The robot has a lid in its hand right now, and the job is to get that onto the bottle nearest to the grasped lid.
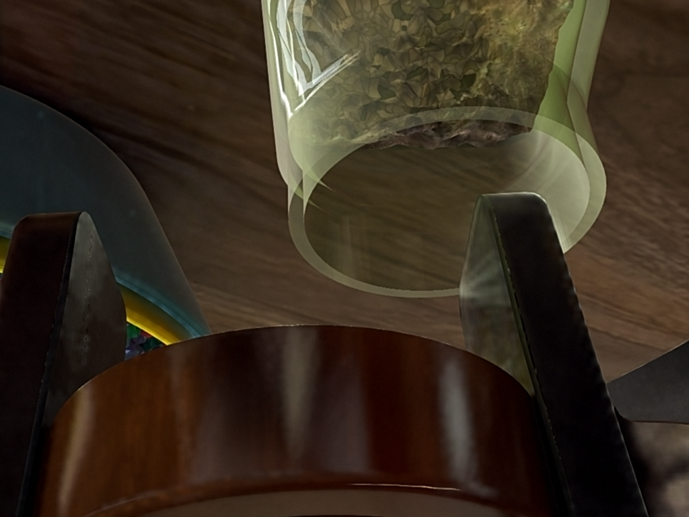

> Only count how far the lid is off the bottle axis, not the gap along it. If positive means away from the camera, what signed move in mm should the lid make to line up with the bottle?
+6.6 mm

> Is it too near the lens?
Yes

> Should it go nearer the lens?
No

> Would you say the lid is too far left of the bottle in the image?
Yes

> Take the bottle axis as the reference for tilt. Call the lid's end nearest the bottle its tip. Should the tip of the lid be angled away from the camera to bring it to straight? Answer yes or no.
no

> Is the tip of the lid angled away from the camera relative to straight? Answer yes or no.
yes

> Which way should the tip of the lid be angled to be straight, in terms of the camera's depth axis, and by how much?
Toward the camera, 5°
